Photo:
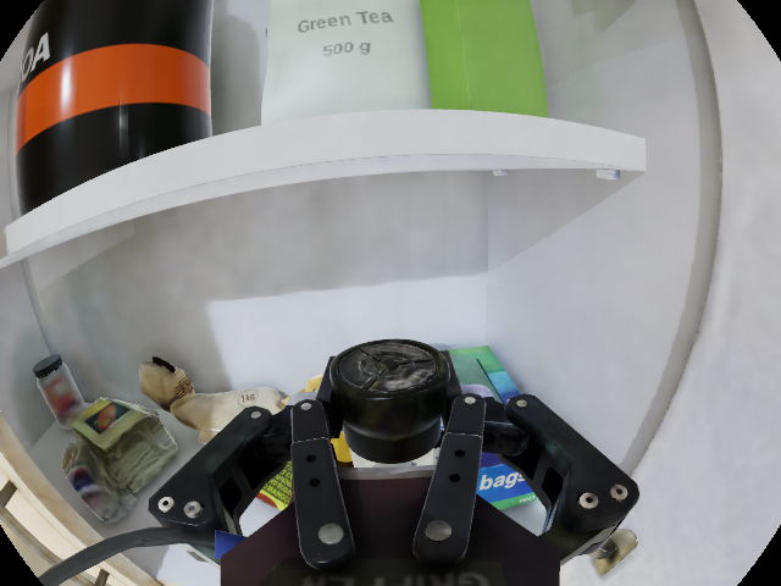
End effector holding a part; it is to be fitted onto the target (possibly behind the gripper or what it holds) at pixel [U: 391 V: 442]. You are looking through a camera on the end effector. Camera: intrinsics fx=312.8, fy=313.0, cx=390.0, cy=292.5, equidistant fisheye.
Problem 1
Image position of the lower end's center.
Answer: (392, 431)

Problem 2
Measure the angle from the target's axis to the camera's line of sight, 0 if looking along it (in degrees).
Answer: 43

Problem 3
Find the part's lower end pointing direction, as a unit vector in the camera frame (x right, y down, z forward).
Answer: [0.06, 0.96, 0.29]

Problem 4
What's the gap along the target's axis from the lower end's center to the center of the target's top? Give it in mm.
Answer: 4 mm

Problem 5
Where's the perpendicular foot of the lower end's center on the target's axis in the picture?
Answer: (390, 436)

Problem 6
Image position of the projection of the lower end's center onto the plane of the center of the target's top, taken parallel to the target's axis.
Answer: (393, 436)

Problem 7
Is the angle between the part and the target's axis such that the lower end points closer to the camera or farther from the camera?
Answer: closer

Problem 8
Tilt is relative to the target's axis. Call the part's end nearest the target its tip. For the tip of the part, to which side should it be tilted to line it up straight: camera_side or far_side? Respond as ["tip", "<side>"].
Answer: ["tip", "far_side"]

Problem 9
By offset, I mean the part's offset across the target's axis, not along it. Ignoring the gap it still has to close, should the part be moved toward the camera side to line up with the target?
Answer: Yes

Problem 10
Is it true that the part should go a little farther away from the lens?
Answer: No

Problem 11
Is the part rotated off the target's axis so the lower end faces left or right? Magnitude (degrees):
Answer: 1° left

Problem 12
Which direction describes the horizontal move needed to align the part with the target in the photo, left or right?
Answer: Left

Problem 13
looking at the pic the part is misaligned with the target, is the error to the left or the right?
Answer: to the right
